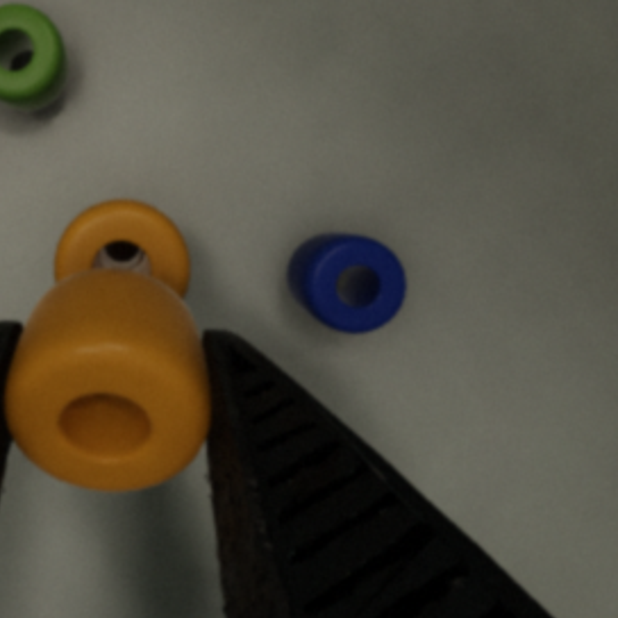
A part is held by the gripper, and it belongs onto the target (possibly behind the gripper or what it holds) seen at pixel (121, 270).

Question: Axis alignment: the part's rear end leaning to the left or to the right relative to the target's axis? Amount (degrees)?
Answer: Left, 1°
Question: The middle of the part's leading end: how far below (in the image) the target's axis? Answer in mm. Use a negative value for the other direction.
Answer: 8.1
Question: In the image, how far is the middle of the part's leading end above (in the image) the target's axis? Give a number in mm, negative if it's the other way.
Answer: -8.1
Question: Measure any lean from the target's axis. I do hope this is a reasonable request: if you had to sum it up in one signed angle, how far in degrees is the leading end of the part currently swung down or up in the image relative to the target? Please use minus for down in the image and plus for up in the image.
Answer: +22°
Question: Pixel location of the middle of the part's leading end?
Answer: (112, 332)
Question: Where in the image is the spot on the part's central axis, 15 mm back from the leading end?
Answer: (106, 404)
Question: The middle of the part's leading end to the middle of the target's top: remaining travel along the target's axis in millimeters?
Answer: Can't tell exactly when looking along the axis: about 5 to 16 mm. A side view would help.
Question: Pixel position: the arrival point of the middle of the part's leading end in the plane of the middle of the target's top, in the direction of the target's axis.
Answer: (115, 312)
